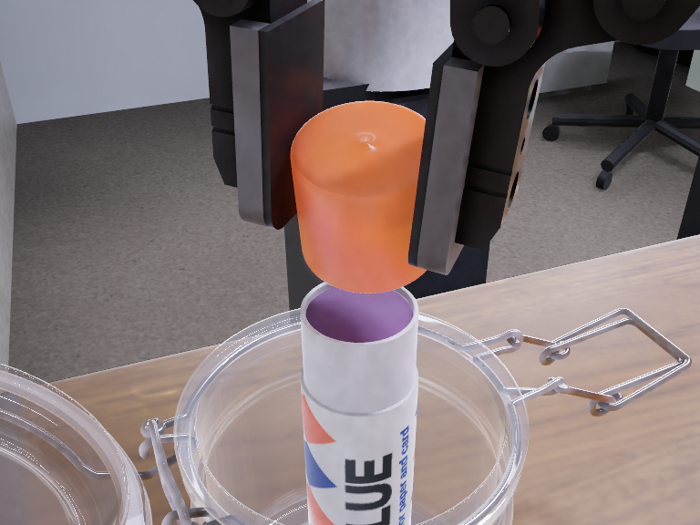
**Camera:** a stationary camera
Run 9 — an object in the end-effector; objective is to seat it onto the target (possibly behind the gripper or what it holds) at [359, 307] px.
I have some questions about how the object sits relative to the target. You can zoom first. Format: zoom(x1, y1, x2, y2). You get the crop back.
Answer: zoom(150, 90, 500, 440)
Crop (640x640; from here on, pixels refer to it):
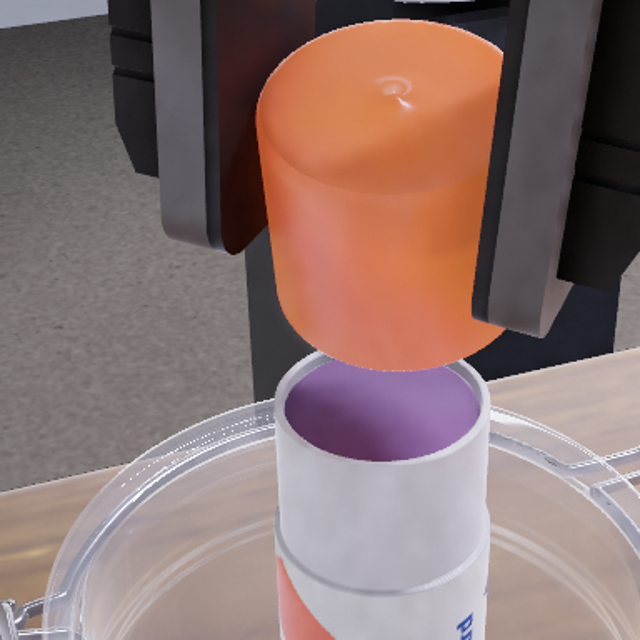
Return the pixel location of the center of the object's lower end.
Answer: (401, 275)
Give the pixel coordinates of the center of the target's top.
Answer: (382, 397)
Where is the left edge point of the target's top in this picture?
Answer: (273, 397)
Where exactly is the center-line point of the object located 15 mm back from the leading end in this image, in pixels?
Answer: (396, 174)
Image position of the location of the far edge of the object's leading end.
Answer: (399, 189)
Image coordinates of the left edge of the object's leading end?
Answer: (276, 278)
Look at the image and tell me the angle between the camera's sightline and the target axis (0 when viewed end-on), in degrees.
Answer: 54
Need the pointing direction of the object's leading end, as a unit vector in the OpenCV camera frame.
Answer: [0.05, 0.66, 0.75]
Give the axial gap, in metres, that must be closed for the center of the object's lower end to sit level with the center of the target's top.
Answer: 0.0166 m
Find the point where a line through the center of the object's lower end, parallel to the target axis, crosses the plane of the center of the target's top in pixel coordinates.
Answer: (400, 398)
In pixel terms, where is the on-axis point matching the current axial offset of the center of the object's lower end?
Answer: (382, 274)
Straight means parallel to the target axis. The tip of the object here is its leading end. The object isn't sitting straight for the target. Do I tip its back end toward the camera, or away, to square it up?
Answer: Away
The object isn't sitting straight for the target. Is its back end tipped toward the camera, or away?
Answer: Toward
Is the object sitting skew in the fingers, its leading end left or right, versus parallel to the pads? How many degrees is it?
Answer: 0°
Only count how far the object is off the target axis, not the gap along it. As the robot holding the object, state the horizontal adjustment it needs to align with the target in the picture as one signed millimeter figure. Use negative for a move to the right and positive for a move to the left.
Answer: +2.1 mm
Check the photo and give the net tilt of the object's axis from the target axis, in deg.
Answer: 16
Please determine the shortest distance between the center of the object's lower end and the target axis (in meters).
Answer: 0.0021
